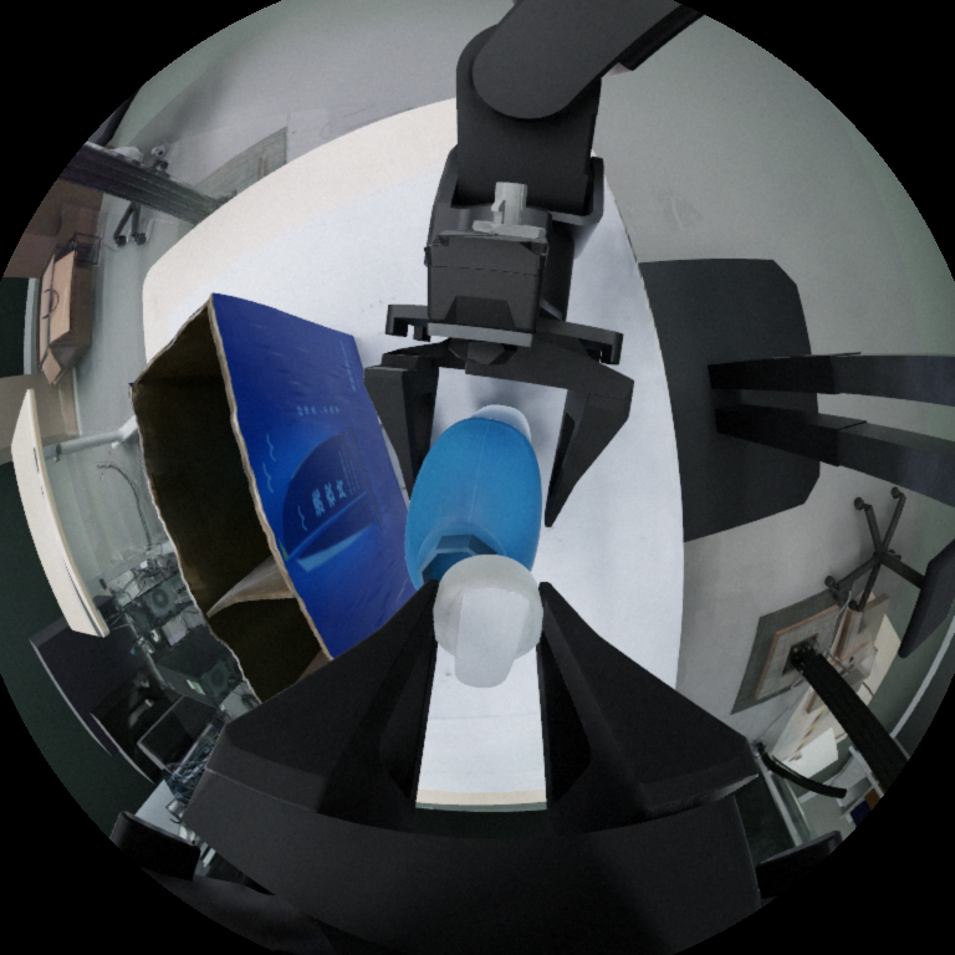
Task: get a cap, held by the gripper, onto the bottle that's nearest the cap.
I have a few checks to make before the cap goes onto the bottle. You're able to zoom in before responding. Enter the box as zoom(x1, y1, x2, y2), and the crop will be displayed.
zoom(380, 440, 660, 720)
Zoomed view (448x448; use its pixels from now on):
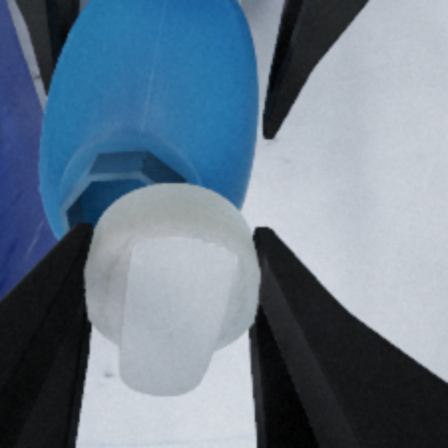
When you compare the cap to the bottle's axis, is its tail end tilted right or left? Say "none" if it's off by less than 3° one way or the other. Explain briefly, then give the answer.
Leading end at (172, 251)
20 mm back along its center line: (171, 322)
If it were straight, that would be at (161, 315)
The difference has a component of 11.1 px right
At about 6.05 px/mm, that's 11.1 / 6.05 = 1.8 mm
Its tail end leans asin(1.8 / 20) = 5° that way, so its leading end points left
So: Right
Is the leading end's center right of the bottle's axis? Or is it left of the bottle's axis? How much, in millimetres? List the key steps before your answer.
Leading end at (172, 251), bottle at (123, 229)
Gap along the axis ≈ 2.4 mm
Pushed straight on, it lands at (173, 245)
Its miss has a component of 52.3 px right
Scale that way ≈ 5.06 px/mm
Offset = 52.3 / 5.06 = 10.3 mm
So: Right, 10.3 mm
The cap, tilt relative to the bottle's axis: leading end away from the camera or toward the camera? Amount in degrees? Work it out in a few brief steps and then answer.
If it were straight, the cap would be seen about 33° from end-on
It's seen about 37° from end-on
Its tail end leans 37 - 33 = 4° away from the camera, so its leading end points toward the camera
So: Toward, 4°
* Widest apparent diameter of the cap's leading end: 162 px
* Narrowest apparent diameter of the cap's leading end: 128 px
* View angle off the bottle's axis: 32°
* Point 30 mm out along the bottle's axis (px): (91, 325)
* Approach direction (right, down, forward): [0.11, -0.23, 0.97]
